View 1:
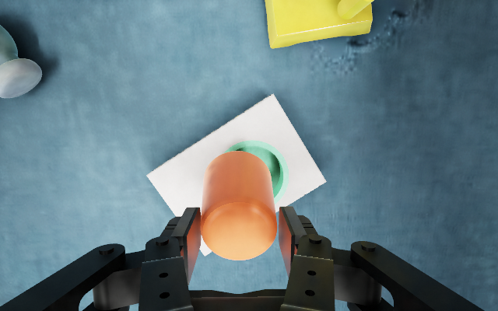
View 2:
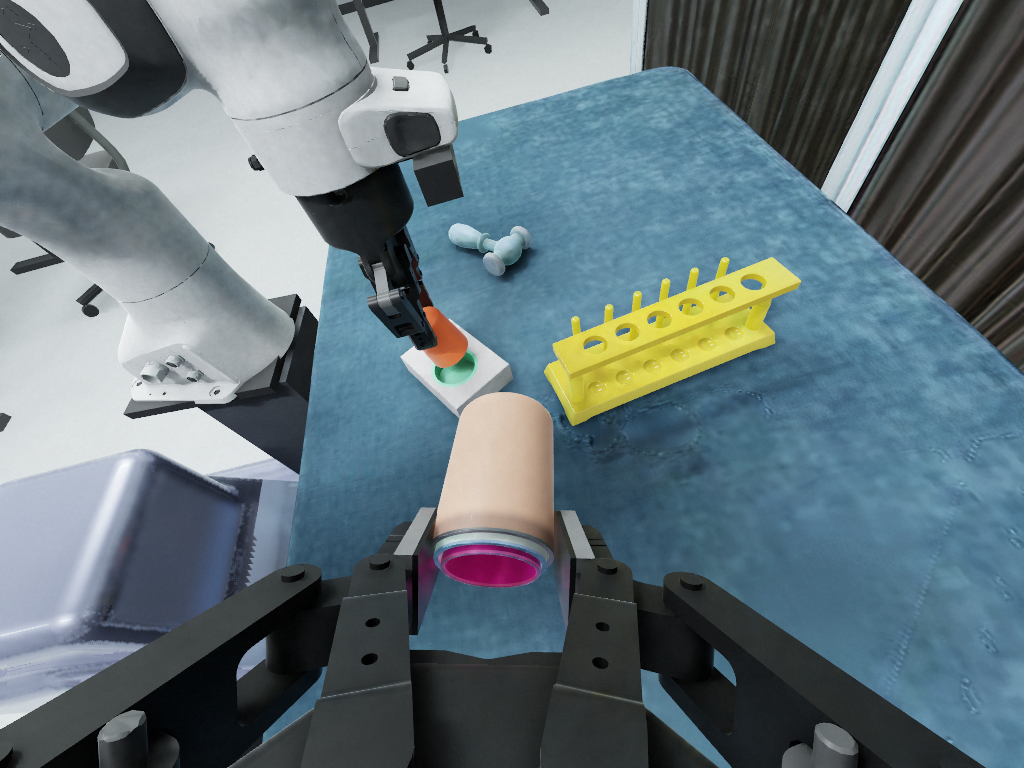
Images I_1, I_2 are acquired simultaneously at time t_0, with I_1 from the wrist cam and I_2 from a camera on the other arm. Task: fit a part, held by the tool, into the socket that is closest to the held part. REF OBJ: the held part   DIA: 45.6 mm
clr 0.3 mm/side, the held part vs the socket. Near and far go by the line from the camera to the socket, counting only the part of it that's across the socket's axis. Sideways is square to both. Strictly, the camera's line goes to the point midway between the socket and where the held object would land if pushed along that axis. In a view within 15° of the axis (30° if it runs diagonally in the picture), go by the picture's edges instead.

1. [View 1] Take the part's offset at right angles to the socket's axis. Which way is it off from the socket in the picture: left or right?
Left
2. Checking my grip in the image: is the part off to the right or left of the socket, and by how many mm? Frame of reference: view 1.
Left, 10.6 mm
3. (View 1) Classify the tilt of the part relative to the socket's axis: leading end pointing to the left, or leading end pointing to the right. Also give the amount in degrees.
Right, 0.3°
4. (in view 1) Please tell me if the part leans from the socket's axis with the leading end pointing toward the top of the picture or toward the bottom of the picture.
Up
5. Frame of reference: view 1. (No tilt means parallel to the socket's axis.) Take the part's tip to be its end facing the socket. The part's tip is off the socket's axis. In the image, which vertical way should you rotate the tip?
Down
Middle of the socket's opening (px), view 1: [252, 177]
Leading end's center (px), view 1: [237, 181]
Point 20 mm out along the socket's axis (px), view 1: [253, 184]
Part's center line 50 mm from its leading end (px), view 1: [236, 229]
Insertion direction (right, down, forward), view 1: [-0.03, -0.16, 0.99]
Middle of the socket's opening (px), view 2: [454, 367]
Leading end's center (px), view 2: [450, 350]
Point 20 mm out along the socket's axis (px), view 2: [449, 356]
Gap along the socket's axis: 17.1 mm
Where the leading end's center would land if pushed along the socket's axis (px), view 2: [454, 359]
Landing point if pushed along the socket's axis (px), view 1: [237, 175]
